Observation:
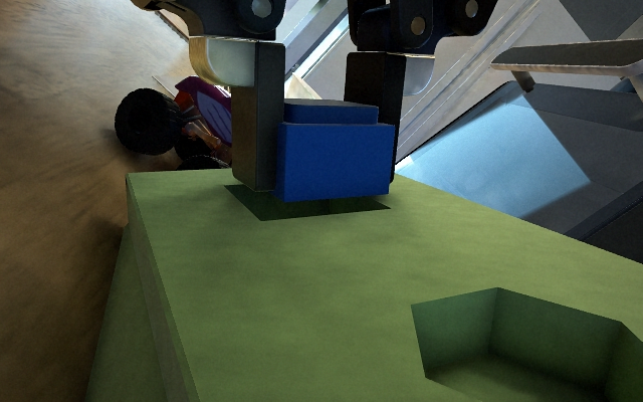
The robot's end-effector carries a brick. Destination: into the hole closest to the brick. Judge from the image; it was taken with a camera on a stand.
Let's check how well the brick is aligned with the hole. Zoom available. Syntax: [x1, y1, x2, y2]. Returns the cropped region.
[160, 10, 460, 310]
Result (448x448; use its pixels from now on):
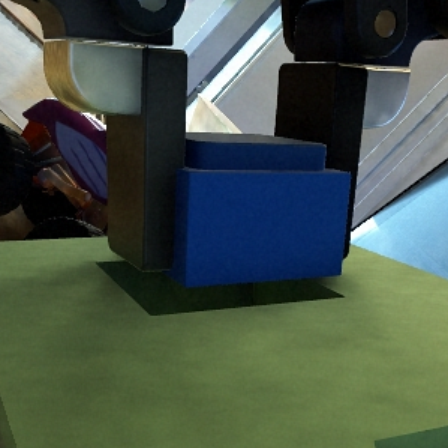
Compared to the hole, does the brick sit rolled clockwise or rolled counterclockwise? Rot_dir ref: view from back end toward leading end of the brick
counterclockwise
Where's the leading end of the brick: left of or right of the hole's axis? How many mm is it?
2.8 mm right
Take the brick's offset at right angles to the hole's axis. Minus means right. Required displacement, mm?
2.8 mm
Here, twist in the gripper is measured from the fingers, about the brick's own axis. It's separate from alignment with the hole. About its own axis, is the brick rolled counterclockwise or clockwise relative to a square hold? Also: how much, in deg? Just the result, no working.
0 deg
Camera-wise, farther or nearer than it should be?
Farther
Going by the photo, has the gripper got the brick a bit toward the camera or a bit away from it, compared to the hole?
A bit away from the camera, 8.6 mm.
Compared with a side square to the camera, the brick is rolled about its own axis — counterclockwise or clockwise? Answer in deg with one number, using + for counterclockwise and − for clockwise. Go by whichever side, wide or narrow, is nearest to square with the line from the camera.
27
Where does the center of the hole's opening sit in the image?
(212, 278)
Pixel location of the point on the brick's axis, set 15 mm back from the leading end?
(232, 184)
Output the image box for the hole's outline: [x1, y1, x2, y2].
[94, 252, 346, 316]
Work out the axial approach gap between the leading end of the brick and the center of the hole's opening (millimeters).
1.5
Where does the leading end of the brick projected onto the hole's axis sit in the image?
(212, 270)
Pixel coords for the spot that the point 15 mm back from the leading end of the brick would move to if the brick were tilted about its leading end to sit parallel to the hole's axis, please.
(231, 184)
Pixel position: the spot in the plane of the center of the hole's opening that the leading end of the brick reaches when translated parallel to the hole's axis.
(227, 268)
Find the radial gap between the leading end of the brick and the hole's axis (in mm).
9.0
